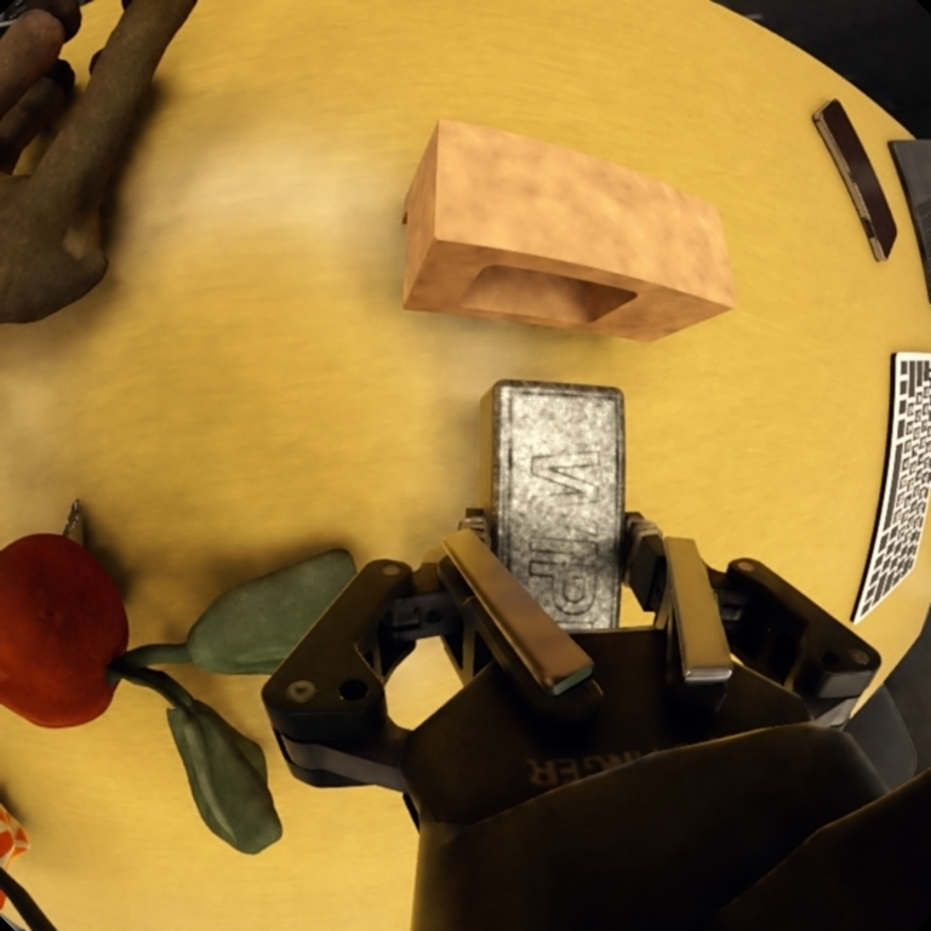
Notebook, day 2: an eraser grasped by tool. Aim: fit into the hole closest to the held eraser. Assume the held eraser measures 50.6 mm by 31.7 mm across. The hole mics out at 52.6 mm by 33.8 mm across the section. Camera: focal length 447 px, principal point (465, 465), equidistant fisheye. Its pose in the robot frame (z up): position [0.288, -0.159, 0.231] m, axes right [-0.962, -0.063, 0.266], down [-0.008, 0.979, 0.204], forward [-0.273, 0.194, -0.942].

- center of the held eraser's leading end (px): (550, 388)
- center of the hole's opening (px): (546, 297)
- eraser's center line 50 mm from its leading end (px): (550, 521)
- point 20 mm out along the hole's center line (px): (549, 356)
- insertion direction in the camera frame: [0.00, -1.00, 0.03]
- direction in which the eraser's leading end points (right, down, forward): [0.01, -1.00, 0.04]
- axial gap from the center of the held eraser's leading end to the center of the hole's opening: 24 mm
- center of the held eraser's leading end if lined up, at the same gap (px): (550, 367)
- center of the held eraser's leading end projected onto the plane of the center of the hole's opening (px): (547, 330)
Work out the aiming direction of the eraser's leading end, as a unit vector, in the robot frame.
[-0.01, -0.97, -0.24]
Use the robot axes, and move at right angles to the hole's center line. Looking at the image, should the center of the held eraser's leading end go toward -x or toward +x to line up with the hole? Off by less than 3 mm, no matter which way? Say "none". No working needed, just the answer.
+x
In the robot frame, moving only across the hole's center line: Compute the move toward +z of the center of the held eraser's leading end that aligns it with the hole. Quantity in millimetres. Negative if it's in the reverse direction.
+28
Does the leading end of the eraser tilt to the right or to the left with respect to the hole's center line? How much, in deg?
right, 1°
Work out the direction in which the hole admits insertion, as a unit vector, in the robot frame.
[0.00, -0.97, -0.24]
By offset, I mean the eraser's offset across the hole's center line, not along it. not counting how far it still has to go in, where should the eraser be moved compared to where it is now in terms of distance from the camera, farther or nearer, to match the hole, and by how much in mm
nearer, 33 mm
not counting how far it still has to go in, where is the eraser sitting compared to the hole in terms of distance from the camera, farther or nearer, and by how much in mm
farther, 33 mm
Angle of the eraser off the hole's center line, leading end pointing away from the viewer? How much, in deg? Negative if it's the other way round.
0
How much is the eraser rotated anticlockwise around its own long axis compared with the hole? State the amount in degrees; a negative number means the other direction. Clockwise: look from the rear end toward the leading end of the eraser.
+8
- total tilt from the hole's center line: 1°
